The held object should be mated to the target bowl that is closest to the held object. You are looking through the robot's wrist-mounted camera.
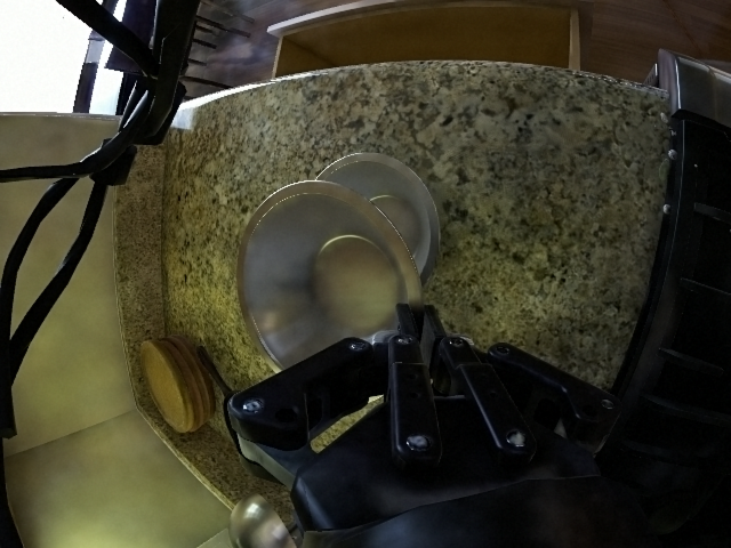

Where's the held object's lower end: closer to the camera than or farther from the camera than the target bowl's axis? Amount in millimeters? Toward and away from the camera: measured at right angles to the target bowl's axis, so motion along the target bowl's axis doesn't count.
Closer, 15.5 mm
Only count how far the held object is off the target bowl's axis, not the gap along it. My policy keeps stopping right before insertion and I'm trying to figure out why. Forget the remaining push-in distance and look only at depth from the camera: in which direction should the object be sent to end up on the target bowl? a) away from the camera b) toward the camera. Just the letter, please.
a
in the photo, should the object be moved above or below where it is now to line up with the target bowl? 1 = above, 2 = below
1
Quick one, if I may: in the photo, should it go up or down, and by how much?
Up, 37.6 mm
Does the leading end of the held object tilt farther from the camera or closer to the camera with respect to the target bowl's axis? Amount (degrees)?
0°
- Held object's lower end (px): (353, 285)
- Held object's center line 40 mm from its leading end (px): (318, 298)
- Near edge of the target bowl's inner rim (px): (429, 218)
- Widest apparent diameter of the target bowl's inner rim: 147 px
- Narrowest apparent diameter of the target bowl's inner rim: 125 px
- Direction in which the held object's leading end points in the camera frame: [0.50, -0.17, 0.85]
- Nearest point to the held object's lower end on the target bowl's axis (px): (326, 237)
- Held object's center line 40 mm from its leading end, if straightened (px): (318, 296)
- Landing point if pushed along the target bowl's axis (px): (384, 275)
